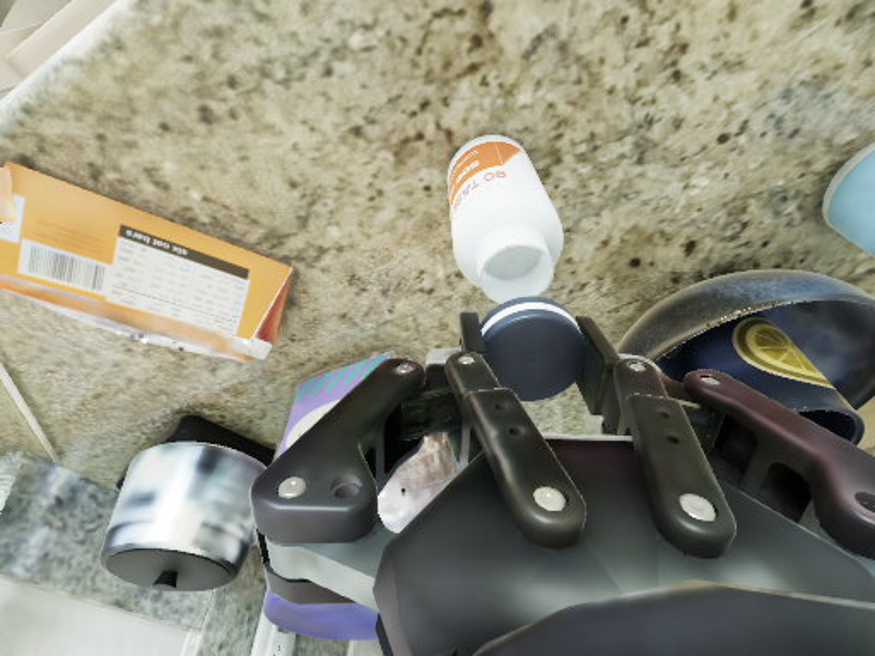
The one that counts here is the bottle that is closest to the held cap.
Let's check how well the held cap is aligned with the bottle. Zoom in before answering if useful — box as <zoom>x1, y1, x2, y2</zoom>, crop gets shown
<zoom>390, 200, 630, 440</zoom>
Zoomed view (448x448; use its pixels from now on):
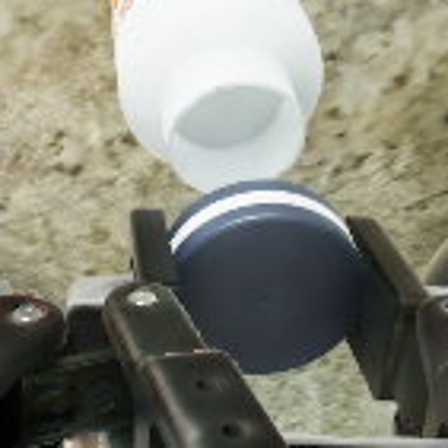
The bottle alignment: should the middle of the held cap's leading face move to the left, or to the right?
right
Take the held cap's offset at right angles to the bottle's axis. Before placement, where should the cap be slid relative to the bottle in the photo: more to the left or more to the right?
It should be slid more to the right.
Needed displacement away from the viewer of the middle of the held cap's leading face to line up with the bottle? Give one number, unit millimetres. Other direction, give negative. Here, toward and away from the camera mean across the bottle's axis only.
-10
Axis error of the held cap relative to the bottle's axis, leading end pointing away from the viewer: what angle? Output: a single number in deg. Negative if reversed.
10
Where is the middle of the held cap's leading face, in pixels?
[253, 260]
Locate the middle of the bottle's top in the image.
[235, 141]
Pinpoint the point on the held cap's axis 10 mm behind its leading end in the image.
[261, 289]
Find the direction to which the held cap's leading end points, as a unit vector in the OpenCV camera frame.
[0.03, -0.54, 0.84]
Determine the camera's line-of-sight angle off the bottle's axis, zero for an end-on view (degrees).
37 deg
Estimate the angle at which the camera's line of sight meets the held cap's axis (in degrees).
35 deg
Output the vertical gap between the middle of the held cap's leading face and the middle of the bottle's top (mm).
29 mm
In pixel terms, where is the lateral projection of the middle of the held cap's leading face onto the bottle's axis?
[258, 222]
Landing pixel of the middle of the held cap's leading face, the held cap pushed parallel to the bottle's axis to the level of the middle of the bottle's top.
[232, 178]
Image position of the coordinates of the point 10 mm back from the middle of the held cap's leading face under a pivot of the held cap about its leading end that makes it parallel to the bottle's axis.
[262, 295]
